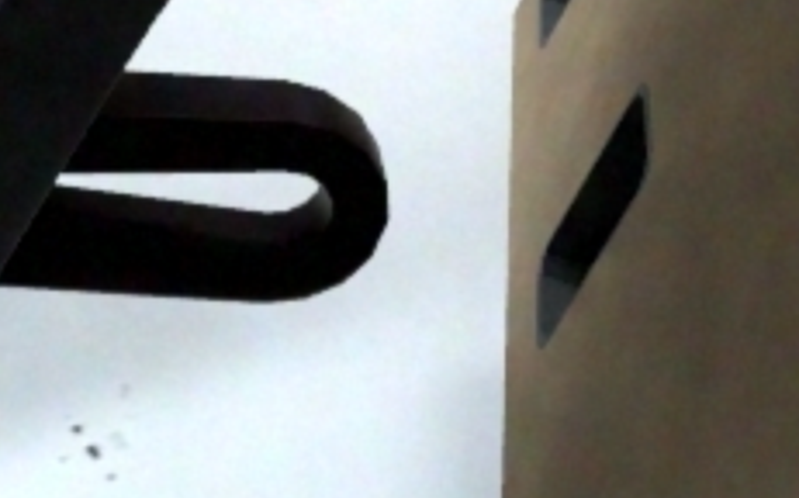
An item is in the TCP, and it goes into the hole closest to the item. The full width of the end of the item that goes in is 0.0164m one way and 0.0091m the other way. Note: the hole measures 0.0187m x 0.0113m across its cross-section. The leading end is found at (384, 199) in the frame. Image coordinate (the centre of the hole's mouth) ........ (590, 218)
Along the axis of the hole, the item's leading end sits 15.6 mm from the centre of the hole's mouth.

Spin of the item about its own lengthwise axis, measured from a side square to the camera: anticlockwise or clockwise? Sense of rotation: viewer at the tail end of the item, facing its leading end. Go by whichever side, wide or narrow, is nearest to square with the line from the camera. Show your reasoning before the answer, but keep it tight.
Across its leading end, its midline runs from (375, 247) to (394, 149)
Square to the camera, that would run from (381, 257) to (388, 140)
So it's rolled about 33° clockwise
Answer: Clockwise
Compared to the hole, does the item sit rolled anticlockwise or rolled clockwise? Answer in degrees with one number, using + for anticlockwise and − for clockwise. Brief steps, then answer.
Across its leading end, its midline runs from (375, 247) to (394, 149)
Matched to the hole, that would run from (375, 242) to (394, 153)
So it's rolled about 7° anticlockwise
Answer: 7
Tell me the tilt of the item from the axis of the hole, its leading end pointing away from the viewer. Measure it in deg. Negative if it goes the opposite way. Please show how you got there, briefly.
If it were straight, the item would be seen about 80° from end-on
It's seen about 79° from end-on
Its tail end leans 80 - 79 = 1° toward the viewer, so its leading end points away from the viewer
Answer: 1
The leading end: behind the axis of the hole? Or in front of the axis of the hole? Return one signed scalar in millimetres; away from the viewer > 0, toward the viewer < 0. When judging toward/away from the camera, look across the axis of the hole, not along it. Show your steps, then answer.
Leading end at (384, 199), hole at (590, 218)
Gap along the axis ≈ 15.6 mm
Pushed straight in, it lands at (587, 263)
Its miss has a component of 12.2 px toward the viewer
Scale that way ≈ 3.7 px/mm
Offset = 12.2 / 3.7 = 3.3 mm
Answer: -3.3
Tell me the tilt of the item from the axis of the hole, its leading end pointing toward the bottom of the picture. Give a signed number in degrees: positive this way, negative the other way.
-14
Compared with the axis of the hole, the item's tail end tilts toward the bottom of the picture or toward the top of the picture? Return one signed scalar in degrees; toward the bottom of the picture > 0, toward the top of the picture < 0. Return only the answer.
14
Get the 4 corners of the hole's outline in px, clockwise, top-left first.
(642, 82), (648, 174), (540, 350), (540, 257)
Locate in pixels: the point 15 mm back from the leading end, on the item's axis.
(183, 187)
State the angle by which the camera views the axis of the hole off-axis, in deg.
75
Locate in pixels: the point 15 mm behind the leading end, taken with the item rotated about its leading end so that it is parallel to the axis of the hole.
(193, 138)
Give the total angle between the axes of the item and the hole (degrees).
14
